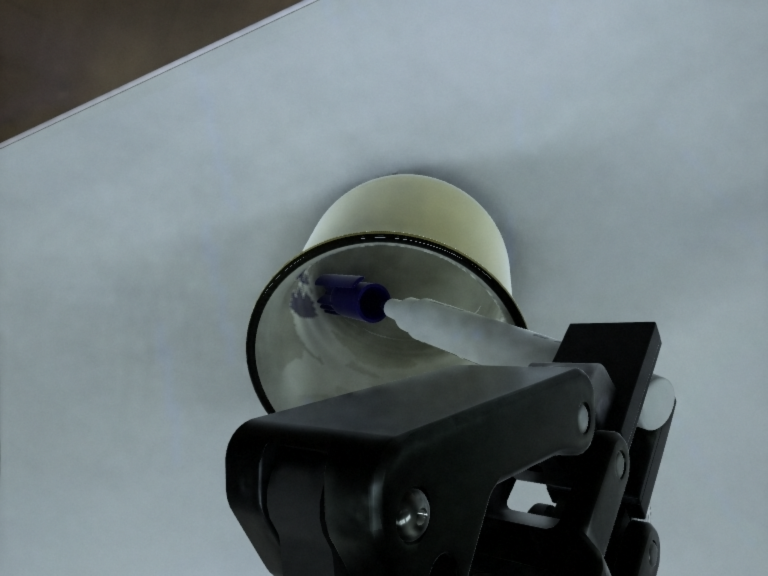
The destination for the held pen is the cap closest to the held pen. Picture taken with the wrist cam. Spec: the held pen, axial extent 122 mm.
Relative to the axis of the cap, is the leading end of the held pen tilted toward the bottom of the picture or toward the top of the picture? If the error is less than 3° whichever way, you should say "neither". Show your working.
Leading end at (381, 304)
50 mm back along its center line: (461, 333)
If it were straight, that would be at (460, 317)
The difference has a component of 15.8 px toward the bottom of the picture
At about 3.1 px/mm, that's 15.8 / 3.1 = 5.1 mm
Its rear end leans asin(5.1 / 50) = 6° that way, so its leading end points toward the top of the picture
Final answer: Up
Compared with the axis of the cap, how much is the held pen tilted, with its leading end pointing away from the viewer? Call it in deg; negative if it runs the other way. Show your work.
If it were straight, the held pen would be seen about 31° from end-on
It's seen about 33° from end-on
Its rear end leans 33 - 31 = 2° away from the viewer, so its leading end points toward the viewer
Final answer: -2
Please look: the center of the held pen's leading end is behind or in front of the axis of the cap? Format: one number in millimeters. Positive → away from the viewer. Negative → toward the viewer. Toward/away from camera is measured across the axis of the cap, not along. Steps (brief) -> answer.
Leading end at (381, 304), cap at (374, 303)
Gap along the axis ≈ 5.4 mm
Pushed straight in, it lands at (374, 303)
Its miss has a component of 0.5 px away from the viewer
Scale that way ≈ 2.18 px/mm
Offset = 0.5 / 2.18 = 0.2 mm
Final answer: 0.2
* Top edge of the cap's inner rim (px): (377, 286)
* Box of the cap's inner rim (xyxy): [359, 286, 388, 319]
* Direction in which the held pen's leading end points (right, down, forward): [-0.52, -0.17, 0.84]
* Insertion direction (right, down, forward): [-0.51, -0.06, 0.86]
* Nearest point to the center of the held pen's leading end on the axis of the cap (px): (381, 304)
